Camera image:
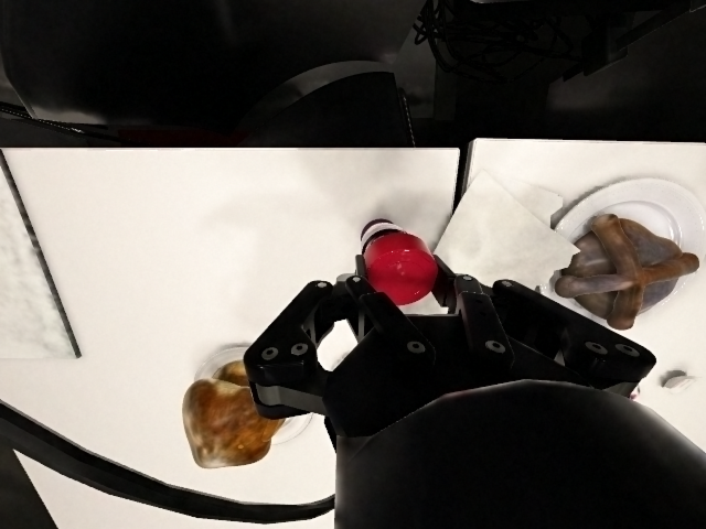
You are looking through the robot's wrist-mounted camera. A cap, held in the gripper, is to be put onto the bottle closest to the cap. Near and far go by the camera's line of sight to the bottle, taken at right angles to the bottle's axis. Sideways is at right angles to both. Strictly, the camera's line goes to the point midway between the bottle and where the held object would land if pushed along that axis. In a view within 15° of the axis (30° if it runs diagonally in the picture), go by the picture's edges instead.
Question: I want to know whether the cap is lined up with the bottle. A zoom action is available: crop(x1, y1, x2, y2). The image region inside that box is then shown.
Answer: crop(330, 190, 460, 320)
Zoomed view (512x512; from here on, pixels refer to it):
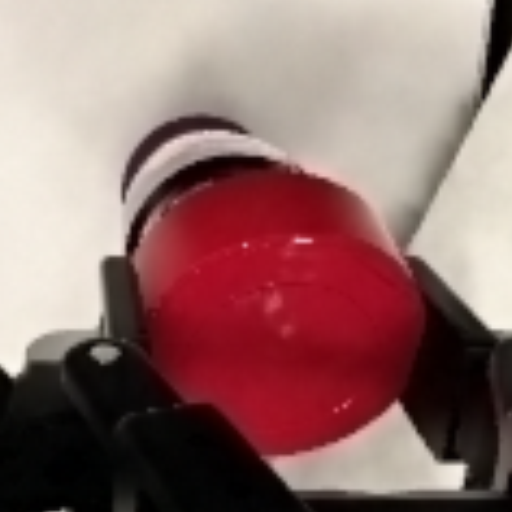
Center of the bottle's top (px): [239, 277]
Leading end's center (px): [258, 287]
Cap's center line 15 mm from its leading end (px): [273, 339]
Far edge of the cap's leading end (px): [308, 372]
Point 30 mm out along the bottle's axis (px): [261, 321]
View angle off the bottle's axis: 16°
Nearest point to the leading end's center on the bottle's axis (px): [251, 301]
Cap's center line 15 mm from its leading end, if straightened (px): [271, 310]
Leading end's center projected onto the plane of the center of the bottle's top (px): [245, 263]
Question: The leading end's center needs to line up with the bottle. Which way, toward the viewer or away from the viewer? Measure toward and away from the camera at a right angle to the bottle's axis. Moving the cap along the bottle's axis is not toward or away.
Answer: Away
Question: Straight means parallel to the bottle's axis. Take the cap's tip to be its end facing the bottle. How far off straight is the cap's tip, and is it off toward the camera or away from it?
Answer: 20°, toward the camera
